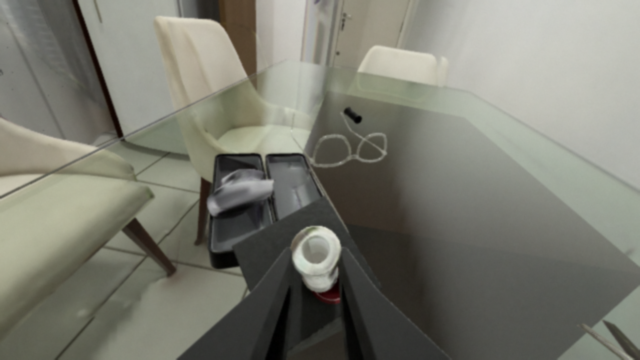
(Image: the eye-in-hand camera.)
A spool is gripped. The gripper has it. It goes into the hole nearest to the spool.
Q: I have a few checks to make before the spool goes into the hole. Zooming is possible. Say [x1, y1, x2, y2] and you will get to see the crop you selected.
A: [270, 210, 400, 340]
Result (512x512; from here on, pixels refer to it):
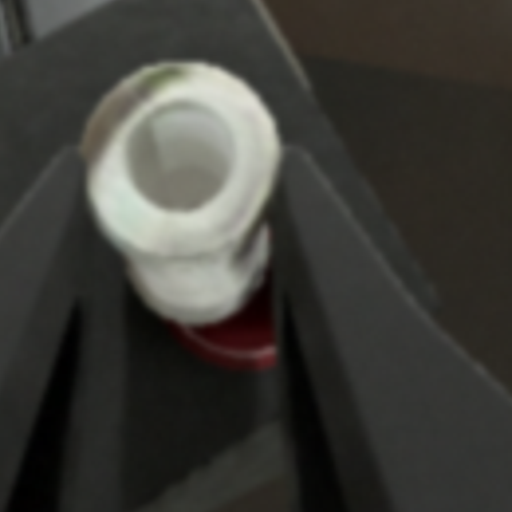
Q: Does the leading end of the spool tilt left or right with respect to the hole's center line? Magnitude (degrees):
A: right, 1°
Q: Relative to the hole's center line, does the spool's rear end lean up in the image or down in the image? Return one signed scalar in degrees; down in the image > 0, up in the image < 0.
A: -6
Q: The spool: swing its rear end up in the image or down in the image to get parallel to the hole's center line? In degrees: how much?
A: down, 6°
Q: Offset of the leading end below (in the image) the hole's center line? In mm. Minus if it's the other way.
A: -1.3
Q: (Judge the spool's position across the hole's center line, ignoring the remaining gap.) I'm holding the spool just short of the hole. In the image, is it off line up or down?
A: up
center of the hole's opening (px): [244, 256]
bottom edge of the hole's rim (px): [246, 356]
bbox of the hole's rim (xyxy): [156, 165, 334, 356]
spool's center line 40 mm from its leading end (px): [180, 181]
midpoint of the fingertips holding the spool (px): [183, 187]
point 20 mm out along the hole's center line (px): [248, 247]
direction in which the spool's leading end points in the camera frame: [0.05, 0.52, 0.86]
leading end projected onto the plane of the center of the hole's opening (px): [196, 247]
